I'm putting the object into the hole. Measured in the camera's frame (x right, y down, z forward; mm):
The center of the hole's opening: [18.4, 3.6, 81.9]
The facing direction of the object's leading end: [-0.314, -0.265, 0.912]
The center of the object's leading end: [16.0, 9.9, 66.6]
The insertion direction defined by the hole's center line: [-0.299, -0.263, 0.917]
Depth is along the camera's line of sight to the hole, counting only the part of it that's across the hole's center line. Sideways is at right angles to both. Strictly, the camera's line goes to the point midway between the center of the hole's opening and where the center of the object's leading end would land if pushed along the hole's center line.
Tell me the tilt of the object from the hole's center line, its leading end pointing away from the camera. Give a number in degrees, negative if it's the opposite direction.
-1
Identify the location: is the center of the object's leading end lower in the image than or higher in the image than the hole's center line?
Lower
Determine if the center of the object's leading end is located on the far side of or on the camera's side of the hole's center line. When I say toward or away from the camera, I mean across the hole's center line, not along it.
Camera's side
